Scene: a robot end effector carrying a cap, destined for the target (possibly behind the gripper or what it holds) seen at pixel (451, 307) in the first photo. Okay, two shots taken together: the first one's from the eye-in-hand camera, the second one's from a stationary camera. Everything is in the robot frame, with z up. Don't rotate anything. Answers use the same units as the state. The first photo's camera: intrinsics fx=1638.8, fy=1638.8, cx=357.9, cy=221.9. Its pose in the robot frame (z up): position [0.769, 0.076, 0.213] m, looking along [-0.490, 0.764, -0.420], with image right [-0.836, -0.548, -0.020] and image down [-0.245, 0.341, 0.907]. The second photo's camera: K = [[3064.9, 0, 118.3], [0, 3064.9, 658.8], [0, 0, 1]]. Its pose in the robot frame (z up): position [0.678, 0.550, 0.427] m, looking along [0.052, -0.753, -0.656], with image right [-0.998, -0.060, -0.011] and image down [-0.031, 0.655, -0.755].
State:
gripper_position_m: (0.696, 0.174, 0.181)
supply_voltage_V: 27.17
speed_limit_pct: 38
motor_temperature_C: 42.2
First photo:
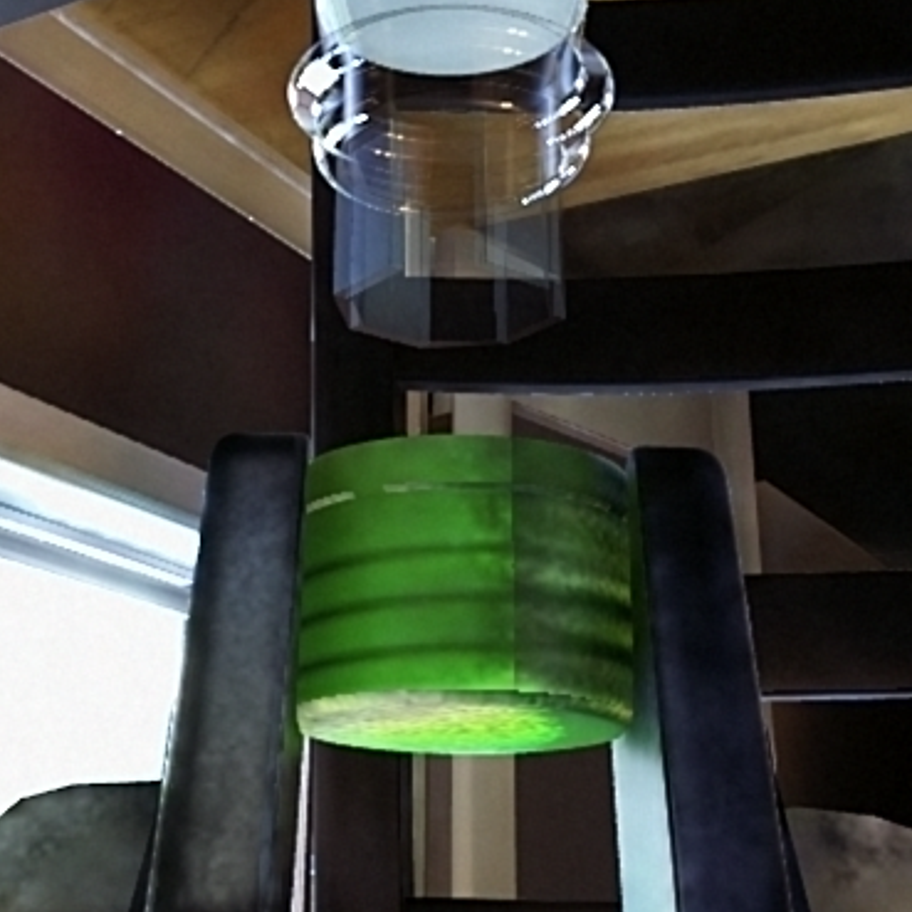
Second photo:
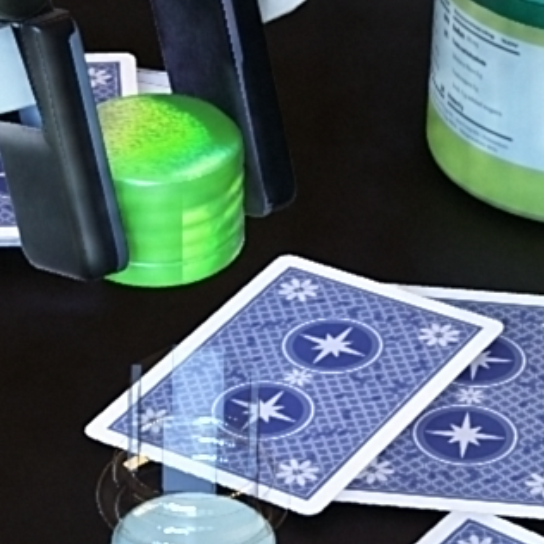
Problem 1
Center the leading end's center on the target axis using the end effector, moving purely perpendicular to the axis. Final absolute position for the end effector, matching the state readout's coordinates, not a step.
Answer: (0.690, 0.183, 0.181)
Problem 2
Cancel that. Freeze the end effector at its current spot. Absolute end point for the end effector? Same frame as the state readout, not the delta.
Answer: (0.696, 0.174, 0.181)
